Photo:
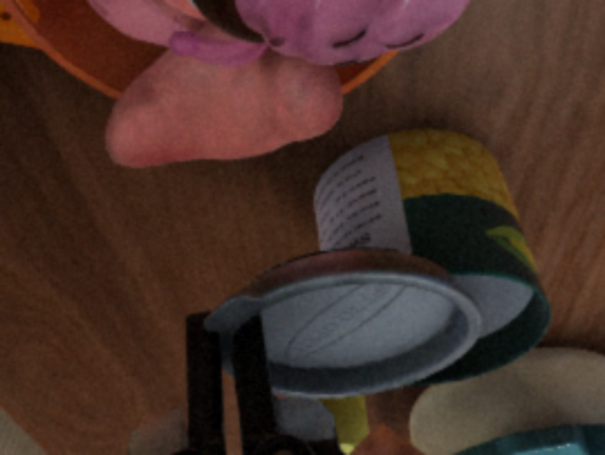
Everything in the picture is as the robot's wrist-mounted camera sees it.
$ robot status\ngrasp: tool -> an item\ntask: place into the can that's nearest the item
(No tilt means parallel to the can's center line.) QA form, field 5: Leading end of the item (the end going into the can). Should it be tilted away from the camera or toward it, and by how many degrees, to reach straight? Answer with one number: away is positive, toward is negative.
1.6°
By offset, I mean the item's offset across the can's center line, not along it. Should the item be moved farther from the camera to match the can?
Yes
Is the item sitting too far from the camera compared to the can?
No
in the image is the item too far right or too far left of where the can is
too far left
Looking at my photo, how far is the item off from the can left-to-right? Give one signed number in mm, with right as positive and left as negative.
-24.5 mm
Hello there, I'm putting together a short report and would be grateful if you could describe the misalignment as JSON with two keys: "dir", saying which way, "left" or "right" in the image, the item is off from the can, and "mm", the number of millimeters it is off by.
{"dir": "left", "mm": 24.5}
